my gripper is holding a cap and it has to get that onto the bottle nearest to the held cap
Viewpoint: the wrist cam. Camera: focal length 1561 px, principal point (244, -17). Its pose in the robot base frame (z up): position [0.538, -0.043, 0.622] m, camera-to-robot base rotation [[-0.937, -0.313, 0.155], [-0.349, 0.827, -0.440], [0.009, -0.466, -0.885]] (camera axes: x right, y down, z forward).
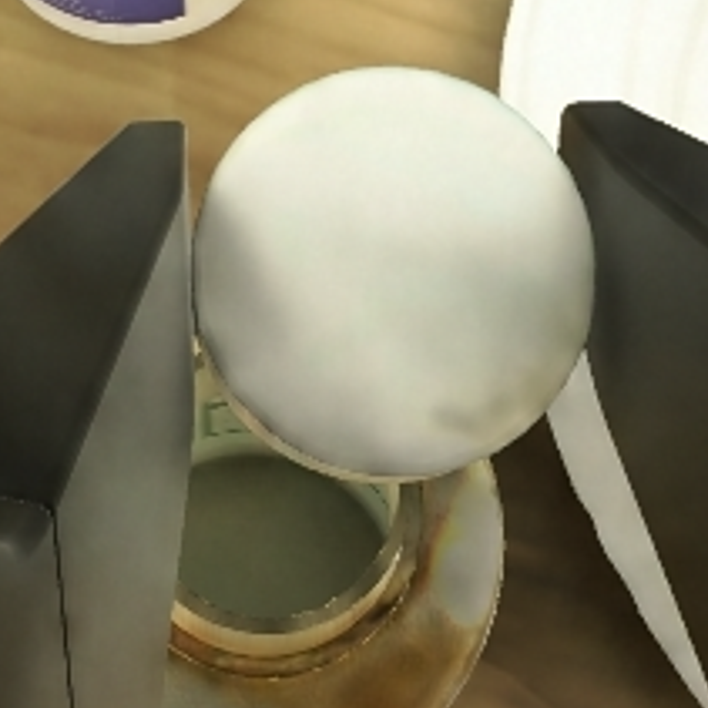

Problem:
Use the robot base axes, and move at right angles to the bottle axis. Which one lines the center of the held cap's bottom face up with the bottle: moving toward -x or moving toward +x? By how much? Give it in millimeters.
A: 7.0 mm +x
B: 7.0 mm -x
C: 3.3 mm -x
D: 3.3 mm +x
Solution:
D
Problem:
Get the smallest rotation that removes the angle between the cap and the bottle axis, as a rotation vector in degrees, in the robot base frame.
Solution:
[11, 3, 0]
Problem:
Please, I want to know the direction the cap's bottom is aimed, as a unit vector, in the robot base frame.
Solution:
[0.06, -0.19, -0.98]
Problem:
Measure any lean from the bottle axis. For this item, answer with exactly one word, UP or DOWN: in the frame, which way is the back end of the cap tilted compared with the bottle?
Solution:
DOWN
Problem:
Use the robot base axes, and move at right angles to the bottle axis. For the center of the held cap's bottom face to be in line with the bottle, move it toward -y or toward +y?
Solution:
+y
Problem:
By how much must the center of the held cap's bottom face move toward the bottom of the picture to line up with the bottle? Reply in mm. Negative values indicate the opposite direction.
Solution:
11.4
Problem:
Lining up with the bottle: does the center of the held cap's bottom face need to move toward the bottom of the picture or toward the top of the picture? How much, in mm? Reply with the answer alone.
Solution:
11.4 mm down
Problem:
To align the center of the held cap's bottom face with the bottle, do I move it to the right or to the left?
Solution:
Left
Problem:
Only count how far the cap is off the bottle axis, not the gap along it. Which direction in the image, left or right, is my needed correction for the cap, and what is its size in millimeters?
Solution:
Left, 7.8 mm
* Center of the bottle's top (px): (267, 478)
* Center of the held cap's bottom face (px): (380, 281)
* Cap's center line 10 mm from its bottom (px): (392, 265)
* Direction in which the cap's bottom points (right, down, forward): [0.00, 0.28, 0.96]
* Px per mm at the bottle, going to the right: 13.4
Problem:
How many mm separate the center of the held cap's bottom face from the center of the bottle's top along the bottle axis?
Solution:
Unclear when looking along the axis: roughly 2 to 16 mm. A look from the side would help.
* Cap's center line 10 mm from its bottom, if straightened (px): (393, 235)
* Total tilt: 11°
